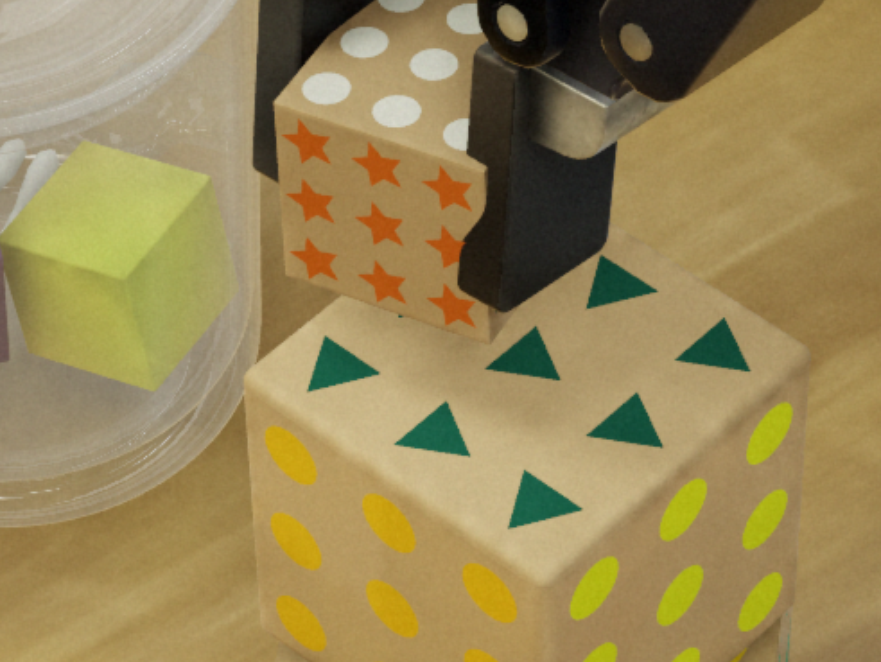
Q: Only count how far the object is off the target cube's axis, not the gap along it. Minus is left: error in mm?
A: -11 mm
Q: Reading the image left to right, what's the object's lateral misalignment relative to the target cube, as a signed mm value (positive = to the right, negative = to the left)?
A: -11 mm
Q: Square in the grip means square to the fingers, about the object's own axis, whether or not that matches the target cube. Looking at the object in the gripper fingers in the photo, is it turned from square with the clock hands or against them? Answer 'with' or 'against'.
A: against
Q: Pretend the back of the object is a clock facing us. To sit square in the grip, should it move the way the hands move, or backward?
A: It should move the way the hands move, 14°.
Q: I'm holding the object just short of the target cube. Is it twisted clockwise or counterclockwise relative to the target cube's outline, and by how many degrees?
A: Counterclockwise, 15 degrees.
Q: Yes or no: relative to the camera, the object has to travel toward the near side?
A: Yes
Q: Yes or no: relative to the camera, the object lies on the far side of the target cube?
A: Yes
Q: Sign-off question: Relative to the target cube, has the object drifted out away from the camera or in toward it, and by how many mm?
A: Out away from the camera, 1 mm
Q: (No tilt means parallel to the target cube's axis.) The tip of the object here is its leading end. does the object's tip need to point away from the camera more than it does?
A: yes
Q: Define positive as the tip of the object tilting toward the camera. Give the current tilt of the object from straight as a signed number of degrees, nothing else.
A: 4
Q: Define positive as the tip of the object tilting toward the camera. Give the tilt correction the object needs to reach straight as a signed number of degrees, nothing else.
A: -4
